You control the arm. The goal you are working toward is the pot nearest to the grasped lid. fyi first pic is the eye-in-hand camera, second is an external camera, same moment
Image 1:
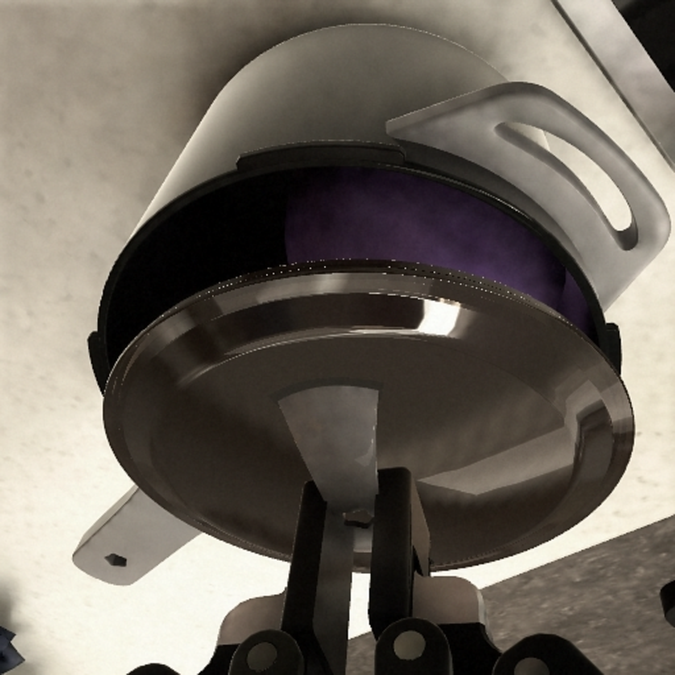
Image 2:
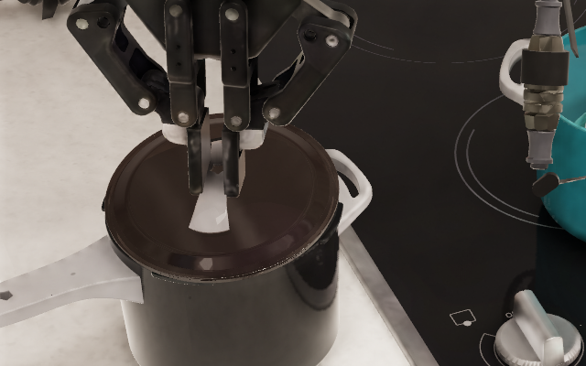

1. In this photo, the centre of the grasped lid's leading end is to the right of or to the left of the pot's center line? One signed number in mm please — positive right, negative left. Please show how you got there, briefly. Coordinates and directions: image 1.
Leading end at [364, 438], pot at [348, 385]
Gap along the axis ≈ 8.9 mm
Pushed straight on, it lands at [367, 409]
Its miss has a component of 21.6 px right
Scale that way ≈ 4.42 px/mm
Offset = 21.6 / 4.42 = 4.9 mm
Answer: +4.9
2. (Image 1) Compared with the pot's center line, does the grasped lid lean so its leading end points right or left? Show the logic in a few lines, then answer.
Leading end at [364, 438]
20 mm back along its center line: [360, 519]
If it were straight, that would be at [357, 511]
The difference has a component of 3.7 px right
At about 4.92 px/mm, that's 3.7 / 4.92 = 0.8 mm
Its back end leans asin(0.8 / 20) = 2° that way, so its leading end points left
Answer: left
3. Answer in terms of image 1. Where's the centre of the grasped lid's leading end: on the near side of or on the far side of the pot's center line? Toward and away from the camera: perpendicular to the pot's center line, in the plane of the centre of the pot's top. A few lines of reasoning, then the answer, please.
Image 1: leading end at [364, 438], pot at [348, 385]
Image 2: leading end at [222, 200], pot at [221, 205]
Let g be the gap along the axis, d the offset away from image 1's camera, and s the offset to the right in image 1
s ≈ 4.9 mm
In image 1 it looks 11.1 mm out along the axis: 0.7 g + 0.71 d - 0.01 s = 11.1
In image 2 it looks 2.1 mm out along the axis: 0.8 g - 0.51 d - 0.32 s = 2.1
Solving: g = 9.0 mm, d = 6.9 mm
Answer: far side
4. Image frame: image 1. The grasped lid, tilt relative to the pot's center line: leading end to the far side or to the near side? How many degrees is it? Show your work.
Leading end at [364, 438]
20 mm back along its center line: [360, 519]
If it were straight, that would be at [357, 511]
The difference has a component of 7.5 px to the far side
At about 3.0 px/mm, that's 7.5 / 3.0 = 2.5 mm
Its back end leans asin(2.5 / 20) = 7° that way, so its leading end points to the near side
Answer: 7° to the near side
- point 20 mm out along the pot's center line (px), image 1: [339, 453]
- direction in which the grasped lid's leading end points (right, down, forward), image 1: [0.06, -0.74, 0.67]
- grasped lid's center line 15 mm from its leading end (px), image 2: [219, 178]
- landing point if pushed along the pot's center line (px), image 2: [224, 215]
